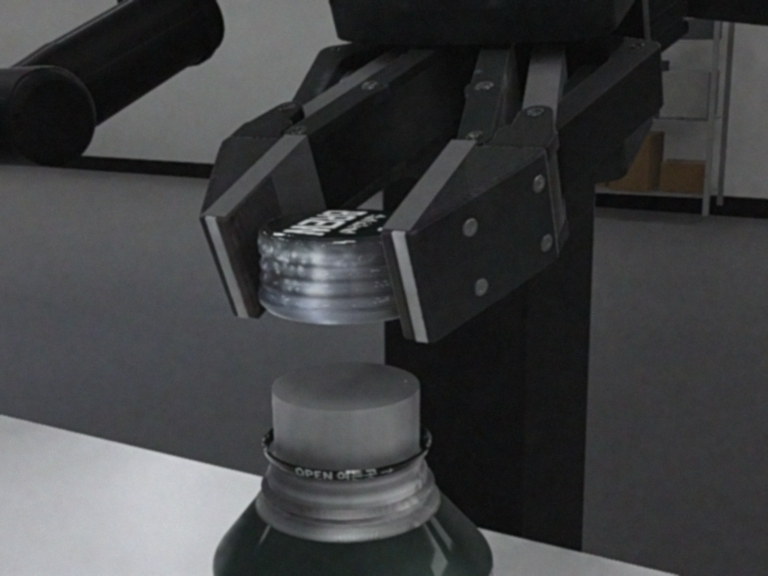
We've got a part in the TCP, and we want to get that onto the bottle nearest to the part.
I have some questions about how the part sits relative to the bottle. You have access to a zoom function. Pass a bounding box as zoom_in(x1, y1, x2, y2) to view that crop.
zoom_in(220, 160, 530, 470)
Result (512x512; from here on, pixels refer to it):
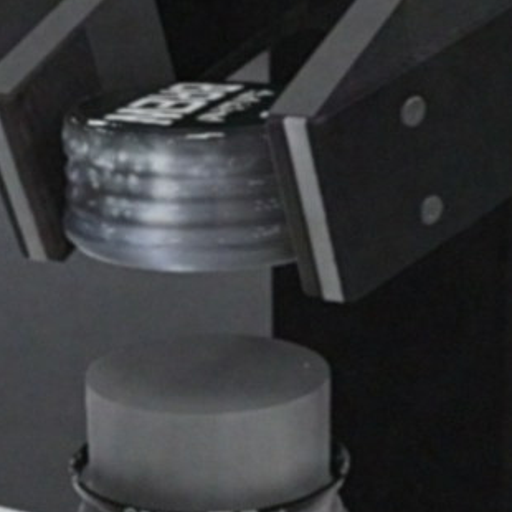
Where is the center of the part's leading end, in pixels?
(209, 234)
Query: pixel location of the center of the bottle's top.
(207, 371)
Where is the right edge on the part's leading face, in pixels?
(350, 230)
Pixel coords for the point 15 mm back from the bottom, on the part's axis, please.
(206, 124)
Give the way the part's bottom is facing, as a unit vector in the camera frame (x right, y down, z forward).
[0.02, 0.97, 0.25]
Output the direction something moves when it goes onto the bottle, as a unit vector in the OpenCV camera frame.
[0.01, 0.97, 0.24]
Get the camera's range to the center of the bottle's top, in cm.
23.4 cm
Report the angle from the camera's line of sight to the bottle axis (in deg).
71°
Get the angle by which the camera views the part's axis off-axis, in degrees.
75°
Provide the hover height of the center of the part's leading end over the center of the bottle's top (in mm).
20 mm
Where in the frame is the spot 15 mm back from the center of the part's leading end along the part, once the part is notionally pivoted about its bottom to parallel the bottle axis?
(206, 124)
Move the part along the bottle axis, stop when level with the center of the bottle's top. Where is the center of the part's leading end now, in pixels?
(212, 376)
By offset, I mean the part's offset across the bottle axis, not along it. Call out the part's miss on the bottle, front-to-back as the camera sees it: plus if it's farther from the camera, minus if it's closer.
-2 mm
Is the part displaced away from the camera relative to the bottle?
No
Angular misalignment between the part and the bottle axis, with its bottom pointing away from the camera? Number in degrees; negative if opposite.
1
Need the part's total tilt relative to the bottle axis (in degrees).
1°
